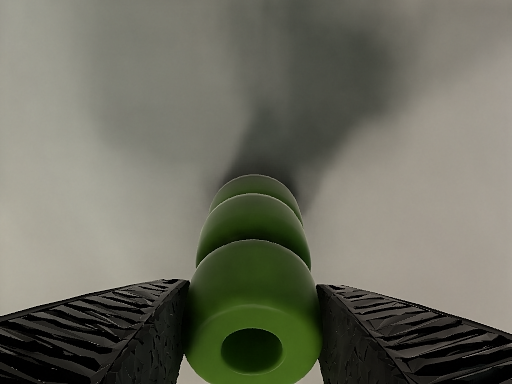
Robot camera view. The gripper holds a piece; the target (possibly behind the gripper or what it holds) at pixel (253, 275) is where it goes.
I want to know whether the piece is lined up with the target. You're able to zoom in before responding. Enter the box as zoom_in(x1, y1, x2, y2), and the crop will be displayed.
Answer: zoom_in(120, 154, 350, 384)
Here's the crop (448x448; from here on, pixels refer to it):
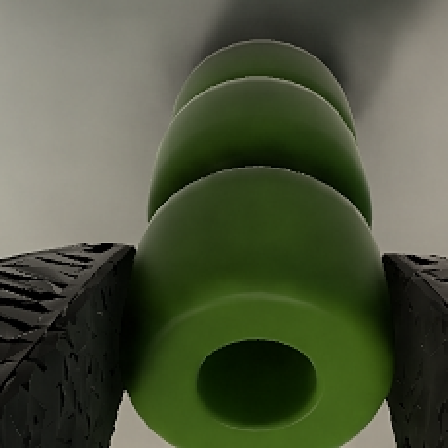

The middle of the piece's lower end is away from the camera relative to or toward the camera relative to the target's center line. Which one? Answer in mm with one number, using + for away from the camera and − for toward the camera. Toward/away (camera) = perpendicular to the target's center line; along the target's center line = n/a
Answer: 1

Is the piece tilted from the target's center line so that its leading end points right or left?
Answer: right

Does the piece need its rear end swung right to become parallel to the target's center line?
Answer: yes

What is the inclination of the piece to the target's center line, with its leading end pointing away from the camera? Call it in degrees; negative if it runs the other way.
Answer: -6
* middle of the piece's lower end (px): [258, 254]
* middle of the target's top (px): [260, 237]
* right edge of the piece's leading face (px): [372, 251]
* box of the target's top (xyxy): [153, 141, 369, 325]
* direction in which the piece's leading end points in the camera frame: [0.00, -0.48, 0.88]
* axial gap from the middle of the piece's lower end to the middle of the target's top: 3 mm
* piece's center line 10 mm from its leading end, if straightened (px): [260, 308]
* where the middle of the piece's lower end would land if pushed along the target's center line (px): [257, 241]
